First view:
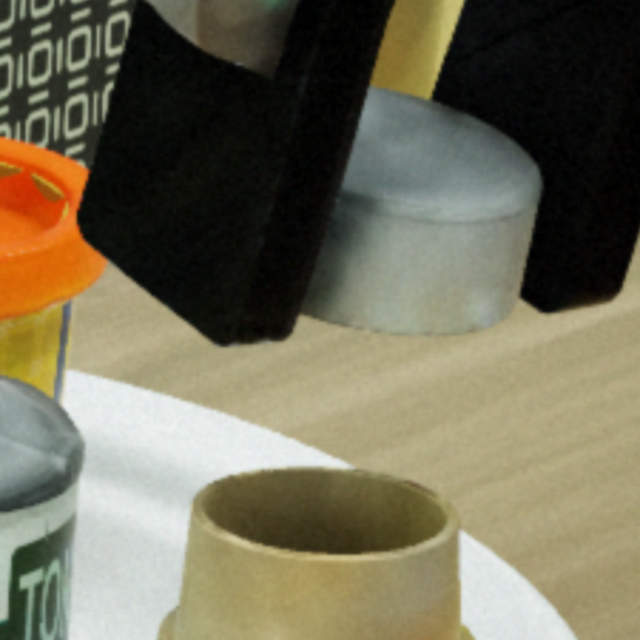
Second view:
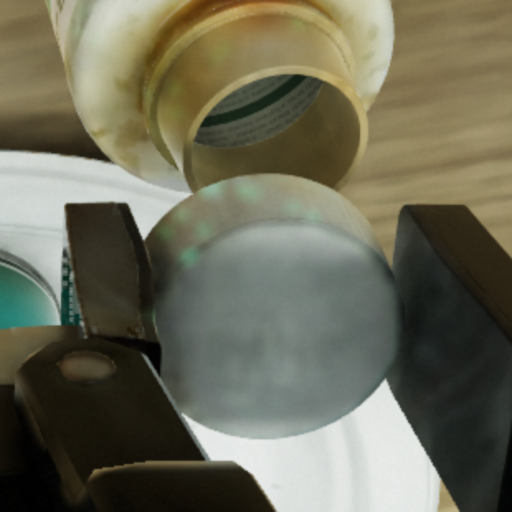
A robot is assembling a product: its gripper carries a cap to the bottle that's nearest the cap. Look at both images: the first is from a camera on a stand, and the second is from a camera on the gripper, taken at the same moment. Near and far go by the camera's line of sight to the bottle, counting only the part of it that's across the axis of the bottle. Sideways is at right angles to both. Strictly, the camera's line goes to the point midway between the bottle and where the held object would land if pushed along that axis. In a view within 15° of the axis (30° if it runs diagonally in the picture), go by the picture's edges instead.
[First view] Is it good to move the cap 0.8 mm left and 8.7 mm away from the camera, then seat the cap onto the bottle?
No. That move goes the wrong way. Swing the cap's tail end 10 degrees left and 4 degrees away from the camera, pivoting on its leading end. Shift the cap 0.8 mm left and 8.7 mm toward the camera. Then slide it straight on.
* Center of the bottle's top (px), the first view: (325, 510)
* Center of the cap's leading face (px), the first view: (351, 268)
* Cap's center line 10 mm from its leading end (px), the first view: (379, 159)
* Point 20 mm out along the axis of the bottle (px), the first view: (340, 280)
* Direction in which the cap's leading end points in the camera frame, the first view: [-0.20, 0.87, 0.44]
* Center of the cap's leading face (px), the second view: (254, 284)
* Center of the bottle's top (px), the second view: (275, 148)
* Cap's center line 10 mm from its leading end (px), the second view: (273, 331)
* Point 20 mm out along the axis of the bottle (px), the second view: (325, 249)
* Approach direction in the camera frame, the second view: [-0.07, -0.57, 0.82]
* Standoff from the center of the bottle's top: 18.1 mm
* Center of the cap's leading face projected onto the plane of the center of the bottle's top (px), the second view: (216, 191)
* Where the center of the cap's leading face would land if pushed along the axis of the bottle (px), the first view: (338, 474)
